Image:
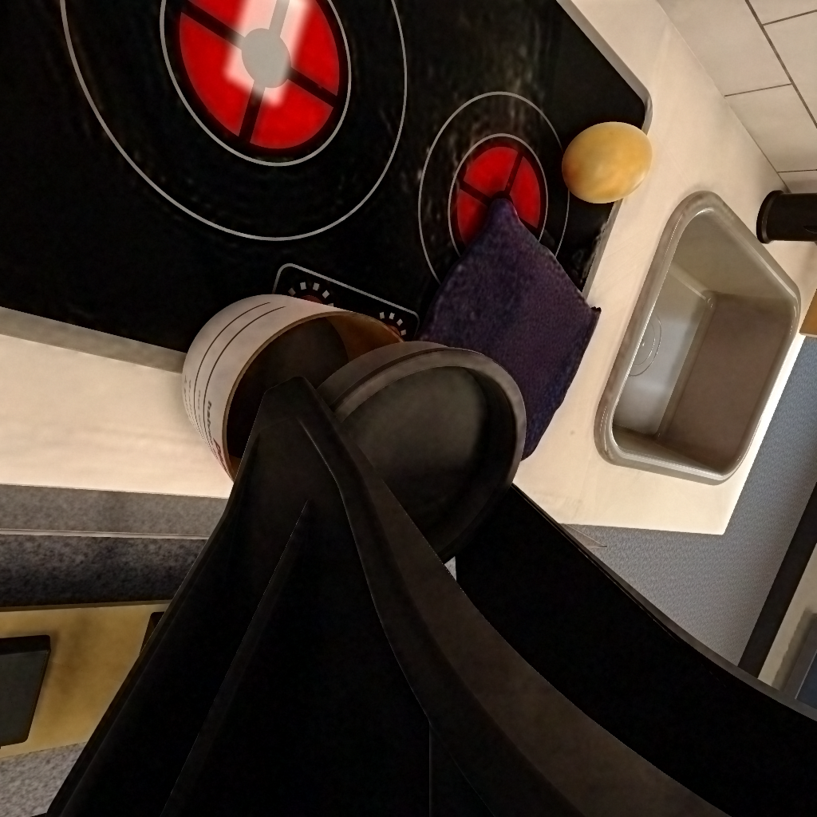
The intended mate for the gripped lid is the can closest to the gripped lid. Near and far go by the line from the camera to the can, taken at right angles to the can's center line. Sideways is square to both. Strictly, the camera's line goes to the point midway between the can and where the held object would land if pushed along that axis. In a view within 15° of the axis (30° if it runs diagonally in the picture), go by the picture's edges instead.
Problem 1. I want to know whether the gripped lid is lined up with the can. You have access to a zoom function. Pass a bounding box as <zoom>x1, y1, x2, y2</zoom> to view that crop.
<zoom>110, 210, 570, 670</zoom>
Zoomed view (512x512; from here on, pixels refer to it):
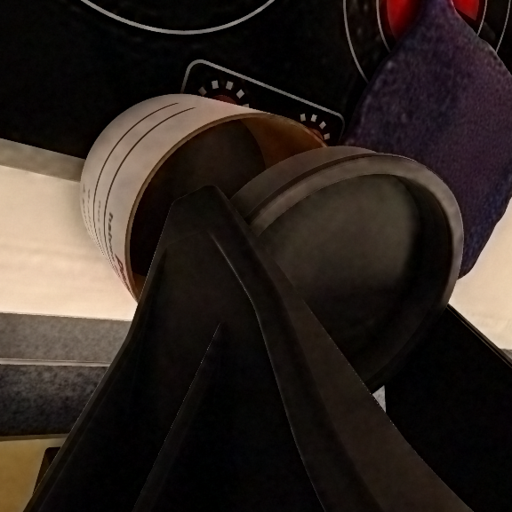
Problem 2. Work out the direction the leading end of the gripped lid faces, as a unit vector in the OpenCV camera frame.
[-0.53, -0.44, 0.72]
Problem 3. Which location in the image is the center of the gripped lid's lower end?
(313, 274)
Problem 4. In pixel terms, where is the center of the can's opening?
(250, 236)
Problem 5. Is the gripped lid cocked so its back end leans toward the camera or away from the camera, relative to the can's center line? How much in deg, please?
away, 5°
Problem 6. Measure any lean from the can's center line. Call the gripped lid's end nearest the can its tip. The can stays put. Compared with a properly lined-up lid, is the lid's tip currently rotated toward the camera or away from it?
The tip is rotated 5° toward the camera.
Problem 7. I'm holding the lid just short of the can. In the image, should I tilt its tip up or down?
Down
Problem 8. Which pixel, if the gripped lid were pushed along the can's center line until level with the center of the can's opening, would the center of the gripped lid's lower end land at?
(252, 235)
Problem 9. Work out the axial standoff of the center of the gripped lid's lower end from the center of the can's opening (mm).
29.2 mm
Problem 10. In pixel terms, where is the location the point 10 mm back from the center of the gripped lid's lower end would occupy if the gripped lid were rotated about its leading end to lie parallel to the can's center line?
(339, 291)
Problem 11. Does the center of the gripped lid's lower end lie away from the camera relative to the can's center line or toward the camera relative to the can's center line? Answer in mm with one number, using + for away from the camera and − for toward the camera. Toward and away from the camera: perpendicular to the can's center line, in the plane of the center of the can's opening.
0.2
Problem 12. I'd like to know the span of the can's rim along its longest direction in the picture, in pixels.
241 px
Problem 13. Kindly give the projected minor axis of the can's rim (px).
202 px
